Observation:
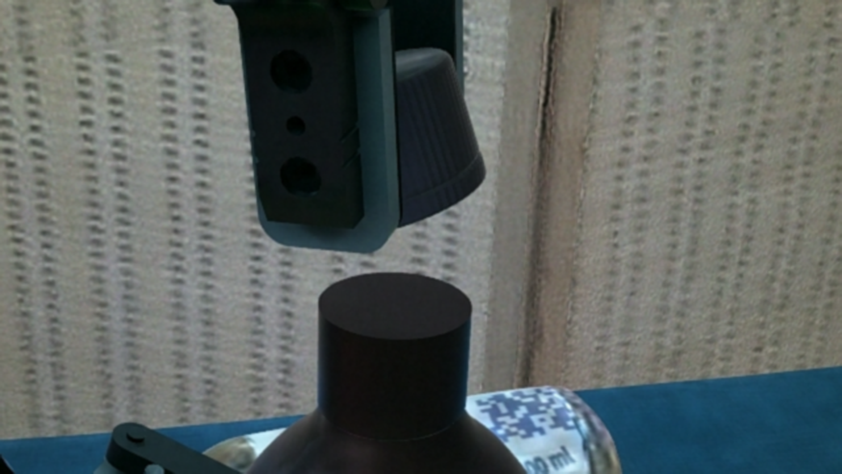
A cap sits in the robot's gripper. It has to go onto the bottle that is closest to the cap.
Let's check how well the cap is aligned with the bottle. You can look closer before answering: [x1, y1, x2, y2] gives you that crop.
[190, 110, 510, 430]
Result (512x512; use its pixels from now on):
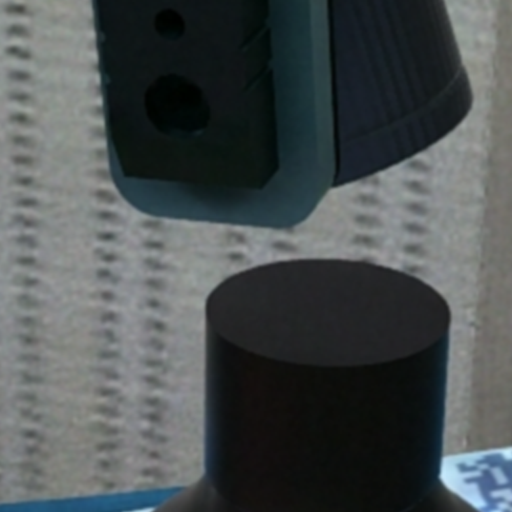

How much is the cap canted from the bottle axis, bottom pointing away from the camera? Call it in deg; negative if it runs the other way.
-3

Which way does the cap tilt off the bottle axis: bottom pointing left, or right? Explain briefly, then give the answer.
Bottom at (330, 144)
10 mm back along its center line: (303, 58)
If it were straight, that would be at (334, 56)
The difference has a component of 30.9 px left
At about 9.34 px/mm, that's 30.9 / 9.34 = 3.3 mm
Its top leans asin(3.3 / 10) = 19° that way, so its bottom points right
So: Right

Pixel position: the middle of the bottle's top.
(328, 308)

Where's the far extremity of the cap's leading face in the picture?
(335, 99)

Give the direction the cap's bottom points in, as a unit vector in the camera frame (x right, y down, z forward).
[0.28, 0.90, 0.33]

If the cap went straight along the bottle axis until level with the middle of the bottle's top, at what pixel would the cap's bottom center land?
(322, 307)

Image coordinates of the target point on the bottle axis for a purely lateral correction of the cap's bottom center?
(336, 144)
